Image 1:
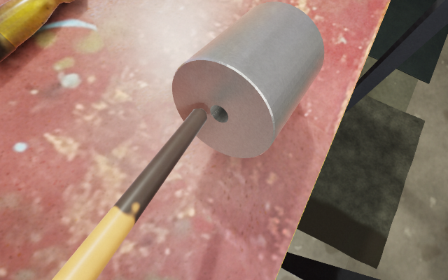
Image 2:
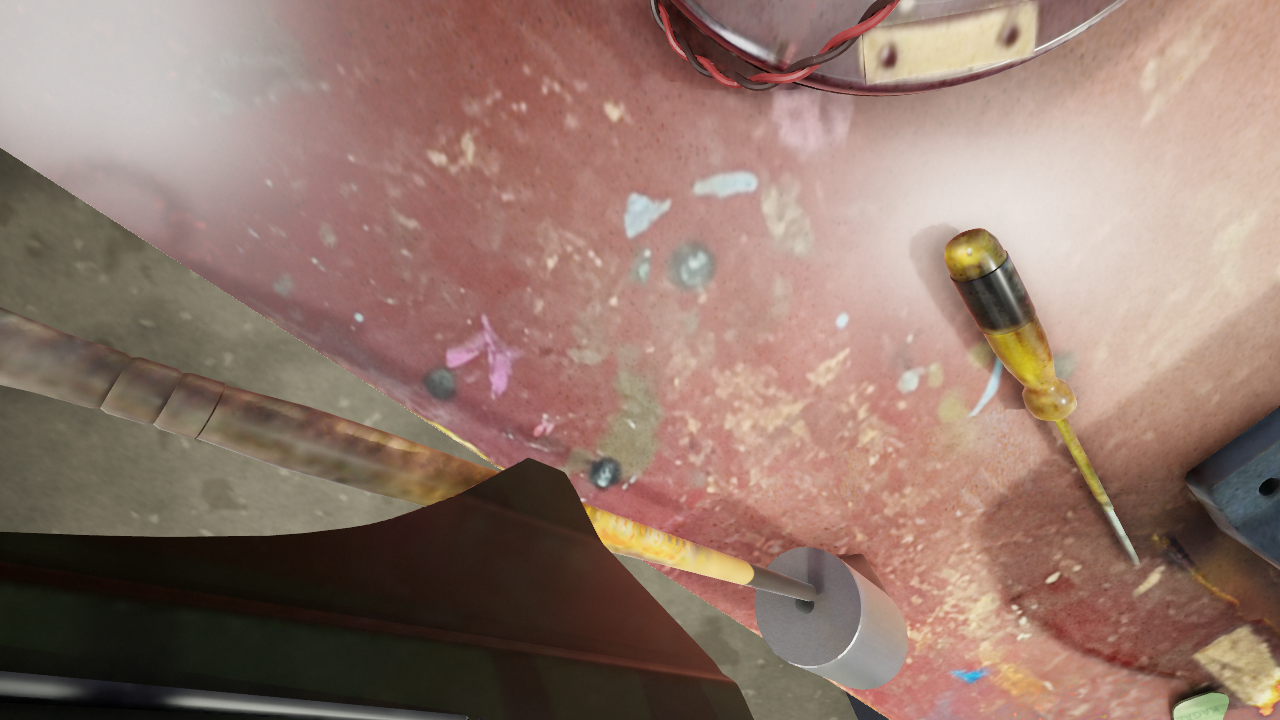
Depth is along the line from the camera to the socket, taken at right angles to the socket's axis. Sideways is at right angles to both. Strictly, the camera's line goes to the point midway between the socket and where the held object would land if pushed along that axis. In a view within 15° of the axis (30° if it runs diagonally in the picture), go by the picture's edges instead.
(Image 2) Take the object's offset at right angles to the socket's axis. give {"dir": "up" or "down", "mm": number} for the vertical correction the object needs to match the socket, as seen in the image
{"dir": "down", "mm": 5}
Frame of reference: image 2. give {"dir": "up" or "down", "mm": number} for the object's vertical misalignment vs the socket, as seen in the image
{"dir": "up", "mm": 5}
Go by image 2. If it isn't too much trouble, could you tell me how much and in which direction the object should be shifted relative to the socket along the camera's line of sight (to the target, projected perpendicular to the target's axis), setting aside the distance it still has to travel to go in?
3 mm away from the camera
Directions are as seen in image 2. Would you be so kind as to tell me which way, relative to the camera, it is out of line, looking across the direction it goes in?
Toward the camera
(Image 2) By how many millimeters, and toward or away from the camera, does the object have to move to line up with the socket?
3 mm away from the camera.
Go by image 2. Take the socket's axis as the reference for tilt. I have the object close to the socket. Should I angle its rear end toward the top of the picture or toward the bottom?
Top
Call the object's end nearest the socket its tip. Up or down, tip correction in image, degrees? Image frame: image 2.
Down 7°
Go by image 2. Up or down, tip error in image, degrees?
Up 7°
